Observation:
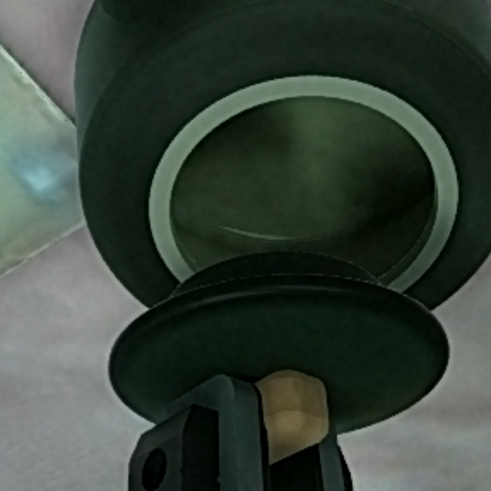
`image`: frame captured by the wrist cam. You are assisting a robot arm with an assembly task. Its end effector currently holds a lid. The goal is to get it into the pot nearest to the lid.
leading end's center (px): x=276, y=314
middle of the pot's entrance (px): x=304, y=216
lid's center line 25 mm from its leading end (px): x=284, y=443
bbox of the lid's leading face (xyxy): [164, 250, 388, 366]
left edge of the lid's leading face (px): x=165, y=324
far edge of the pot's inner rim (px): x=312, y=313
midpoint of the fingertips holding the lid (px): x=245, y=449
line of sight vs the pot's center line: 37°
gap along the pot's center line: 11.0 mm
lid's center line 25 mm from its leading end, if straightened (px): x=284, y=423
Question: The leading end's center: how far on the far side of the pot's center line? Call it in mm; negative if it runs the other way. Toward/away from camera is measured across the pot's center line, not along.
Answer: +14.0
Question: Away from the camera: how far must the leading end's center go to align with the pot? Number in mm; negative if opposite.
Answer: -14.0
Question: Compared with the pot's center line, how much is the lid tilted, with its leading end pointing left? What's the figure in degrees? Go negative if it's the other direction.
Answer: -1
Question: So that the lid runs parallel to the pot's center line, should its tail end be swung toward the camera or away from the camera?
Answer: toward
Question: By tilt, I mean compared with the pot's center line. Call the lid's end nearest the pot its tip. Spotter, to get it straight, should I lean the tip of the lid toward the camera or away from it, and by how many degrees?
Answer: Away from the camera, 15°
